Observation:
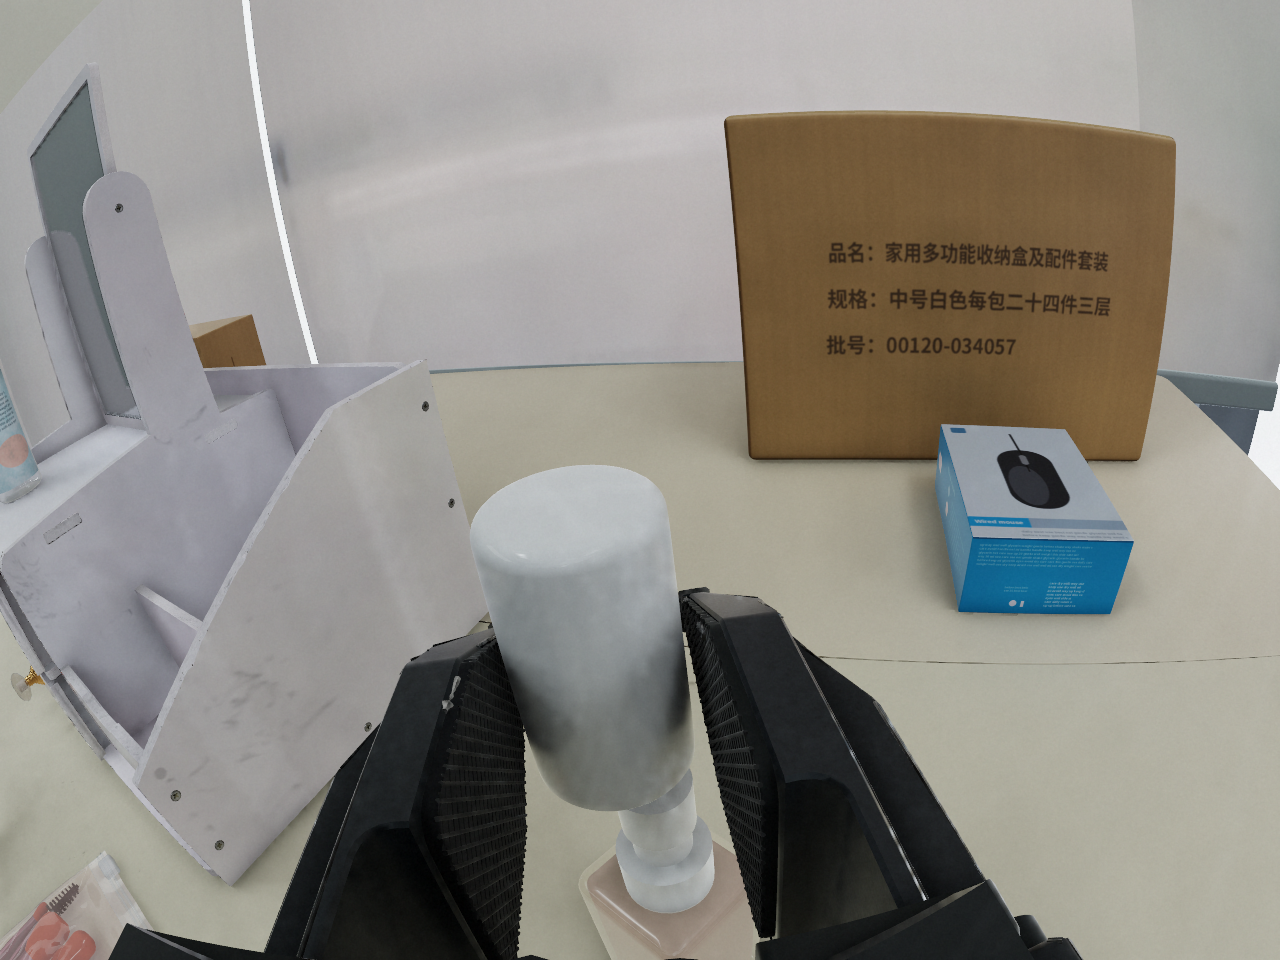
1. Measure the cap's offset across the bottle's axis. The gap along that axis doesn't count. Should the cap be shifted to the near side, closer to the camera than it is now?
No

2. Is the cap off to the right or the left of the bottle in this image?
The left

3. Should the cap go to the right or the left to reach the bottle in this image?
The right
